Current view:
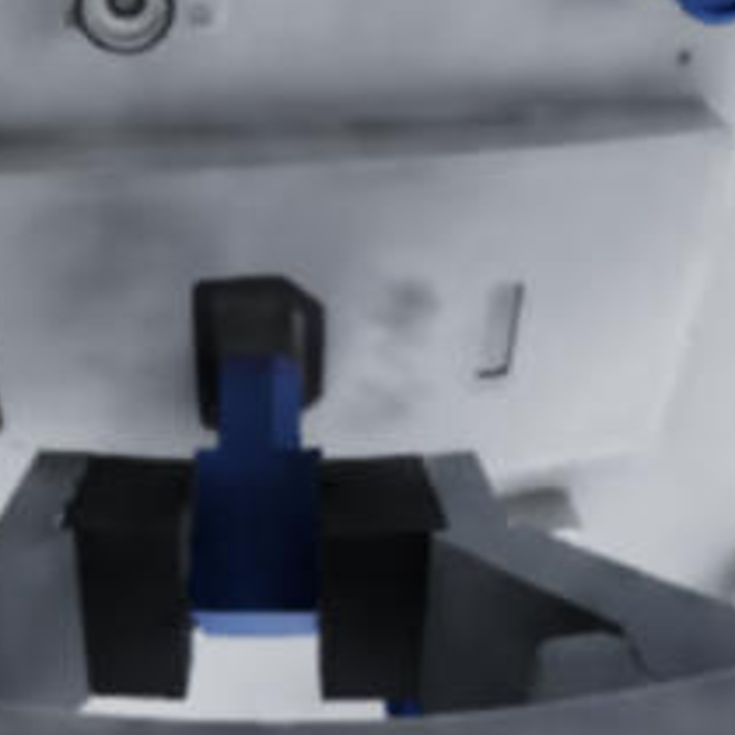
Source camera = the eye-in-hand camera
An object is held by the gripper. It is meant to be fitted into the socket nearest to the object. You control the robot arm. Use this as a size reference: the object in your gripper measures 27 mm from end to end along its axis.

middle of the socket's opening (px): (259, 357)
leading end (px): (262, 384)
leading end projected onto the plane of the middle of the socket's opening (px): (259, 359)
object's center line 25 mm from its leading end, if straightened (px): (283, 564)
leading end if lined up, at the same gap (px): (262, 381)
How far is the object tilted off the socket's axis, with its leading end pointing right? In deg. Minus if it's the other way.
6
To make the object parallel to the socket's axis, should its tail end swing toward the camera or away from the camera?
toward
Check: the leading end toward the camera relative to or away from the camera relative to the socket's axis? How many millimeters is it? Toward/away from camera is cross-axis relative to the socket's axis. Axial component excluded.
away, 0.3 mm
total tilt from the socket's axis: 26°
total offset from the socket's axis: 0.3 mm
